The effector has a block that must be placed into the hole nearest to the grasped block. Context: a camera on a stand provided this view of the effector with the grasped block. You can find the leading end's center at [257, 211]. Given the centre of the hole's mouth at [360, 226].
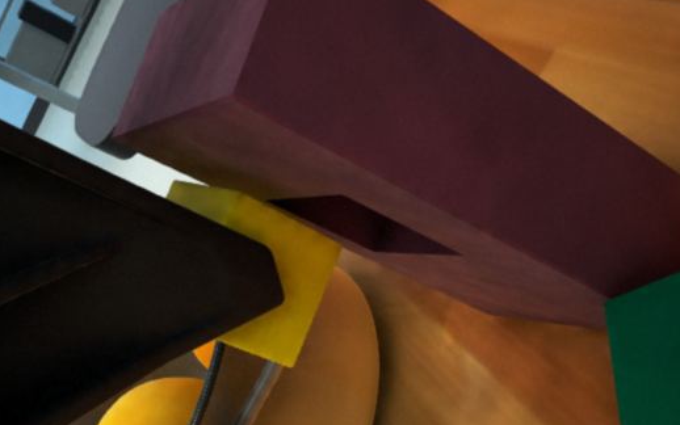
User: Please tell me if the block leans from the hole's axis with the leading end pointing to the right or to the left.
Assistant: right
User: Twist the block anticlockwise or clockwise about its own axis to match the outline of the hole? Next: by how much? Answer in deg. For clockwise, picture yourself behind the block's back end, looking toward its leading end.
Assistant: anticlockwise, 8°
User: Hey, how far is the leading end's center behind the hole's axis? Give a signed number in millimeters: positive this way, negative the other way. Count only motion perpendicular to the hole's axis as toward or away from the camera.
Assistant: 3.4
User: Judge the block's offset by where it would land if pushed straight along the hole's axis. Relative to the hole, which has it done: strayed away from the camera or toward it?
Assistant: away
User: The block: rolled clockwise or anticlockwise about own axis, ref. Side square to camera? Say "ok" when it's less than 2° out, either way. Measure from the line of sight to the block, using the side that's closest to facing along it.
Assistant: clockwise
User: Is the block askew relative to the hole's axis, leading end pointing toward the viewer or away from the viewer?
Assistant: toward
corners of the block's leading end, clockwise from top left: [172, 178], [239, 190], [344, 245], [270, 228]
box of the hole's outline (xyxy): [263, 194, 465, 255]
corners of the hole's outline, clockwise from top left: [263, 200], [342, 194], [465, 255], [374, 252]
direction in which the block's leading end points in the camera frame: [0.38, -0.92, 0.09]
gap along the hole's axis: 3.6 mm
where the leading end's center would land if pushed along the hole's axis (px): [262, 196]
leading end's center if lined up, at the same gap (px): [355, 242]
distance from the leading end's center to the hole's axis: 22.5 mm
